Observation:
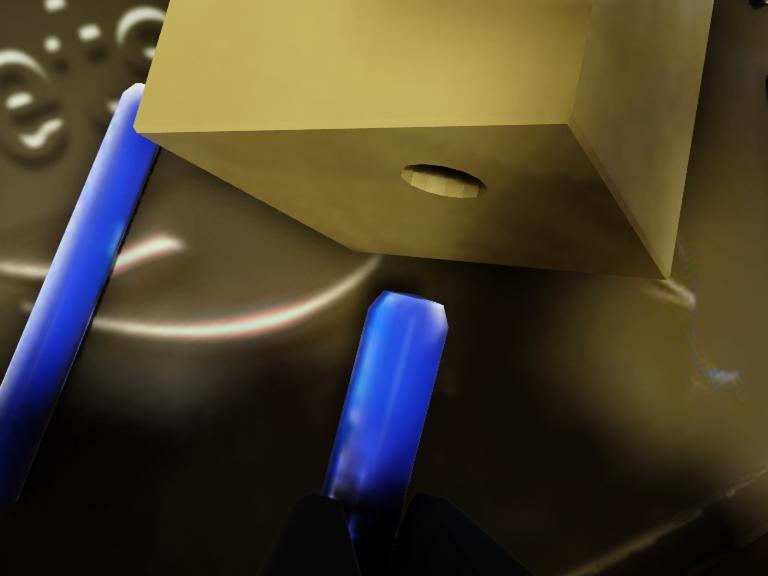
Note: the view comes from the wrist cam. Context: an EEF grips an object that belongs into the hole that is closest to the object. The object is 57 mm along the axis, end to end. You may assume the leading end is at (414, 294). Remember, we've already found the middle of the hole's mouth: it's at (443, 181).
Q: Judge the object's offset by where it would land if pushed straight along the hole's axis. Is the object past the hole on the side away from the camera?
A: No
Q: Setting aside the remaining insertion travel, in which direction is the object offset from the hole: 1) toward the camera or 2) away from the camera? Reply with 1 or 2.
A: 1
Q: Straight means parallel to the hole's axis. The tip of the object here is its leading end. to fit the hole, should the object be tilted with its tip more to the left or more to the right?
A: left
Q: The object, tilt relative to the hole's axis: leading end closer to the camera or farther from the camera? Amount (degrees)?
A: closer, 9°
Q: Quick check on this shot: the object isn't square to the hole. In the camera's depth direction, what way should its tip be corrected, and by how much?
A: Away from the camera, 9°
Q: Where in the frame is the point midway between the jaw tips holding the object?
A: (353, 557)
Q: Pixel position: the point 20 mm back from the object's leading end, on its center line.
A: (356, 525)
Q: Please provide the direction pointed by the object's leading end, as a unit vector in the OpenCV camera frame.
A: [0.24, -0.97, 0.00]
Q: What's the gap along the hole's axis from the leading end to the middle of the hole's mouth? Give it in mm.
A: 11.1 mm
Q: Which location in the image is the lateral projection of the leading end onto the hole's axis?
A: (417, 300)
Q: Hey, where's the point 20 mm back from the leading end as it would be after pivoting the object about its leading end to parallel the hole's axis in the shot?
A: (361, 537)
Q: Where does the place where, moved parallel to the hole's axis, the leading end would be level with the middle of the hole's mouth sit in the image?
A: (441, 170)
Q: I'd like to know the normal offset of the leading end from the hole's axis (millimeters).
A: 2.9 mm
